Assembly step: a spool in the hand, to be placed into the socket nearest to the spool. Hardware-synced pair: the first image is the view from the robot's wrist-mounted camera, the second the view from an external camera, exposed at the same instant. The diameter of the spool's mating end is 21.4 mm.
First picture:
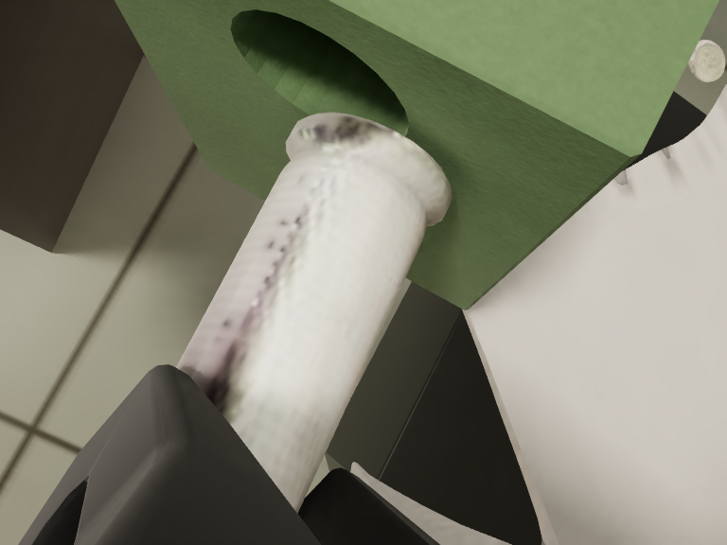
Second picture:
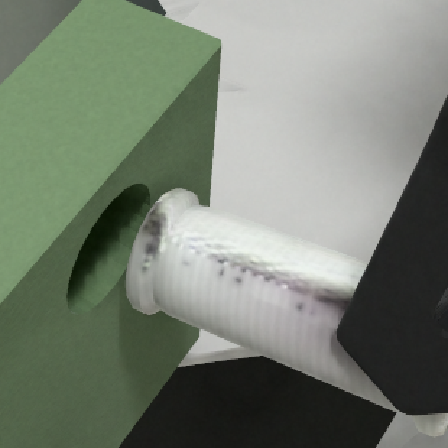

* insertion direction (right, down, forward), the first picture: [0.49, -0.85, 0.18]
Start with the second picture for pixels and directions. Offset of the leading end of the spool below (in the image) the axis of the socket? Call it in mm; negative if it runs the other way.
-4
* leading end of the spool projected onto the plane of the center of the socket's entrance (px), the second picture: (141, 240)
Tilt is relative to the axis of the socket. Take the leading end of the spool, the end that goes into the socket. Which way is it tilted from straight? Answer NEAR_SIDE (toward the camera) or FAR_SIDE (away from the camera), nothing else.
FAR_SIDE
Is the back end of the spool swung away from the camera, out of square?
No
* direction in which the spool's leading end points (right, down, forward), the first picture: [0.40, -0.87, 0.28]
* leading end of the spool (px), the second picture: (154, 247)
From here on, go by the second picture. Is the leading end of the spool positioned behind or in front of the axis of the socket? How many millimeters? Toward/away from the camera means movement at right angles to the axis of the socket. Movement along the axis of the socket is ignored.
behind, 12 mm
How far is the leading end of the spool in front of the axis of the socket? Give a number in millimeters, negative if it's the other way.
-12
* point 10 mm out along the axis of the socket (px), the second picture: (164, 279)
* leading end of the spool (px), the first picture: (374, 162)
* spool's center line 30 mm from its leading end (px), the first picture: (268, 381)
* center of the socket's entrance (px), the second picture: (110, 249)
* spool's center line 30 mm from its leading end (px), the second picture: (332, 315)
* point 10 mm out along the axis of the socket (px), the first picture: (275, 153)
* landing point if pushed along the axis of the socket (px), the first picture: (384, 145)
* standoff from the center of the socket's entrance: 3 mm
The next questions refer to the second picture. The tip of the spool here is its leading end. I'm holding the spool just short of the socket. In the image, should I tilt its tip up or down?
Up
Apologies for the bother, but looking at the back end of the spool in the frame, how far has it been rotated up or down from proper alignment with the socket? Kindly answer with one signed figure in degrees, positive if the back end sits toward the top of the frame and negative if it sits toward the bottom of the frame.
+7°
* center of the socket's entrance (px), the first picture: (319, 82)
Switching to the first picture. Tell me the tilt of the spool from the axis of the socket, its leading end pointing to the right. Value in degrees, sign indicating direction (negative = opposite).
-4
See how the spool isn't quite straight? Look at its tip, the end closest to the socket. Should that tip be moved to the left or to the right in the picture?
Right
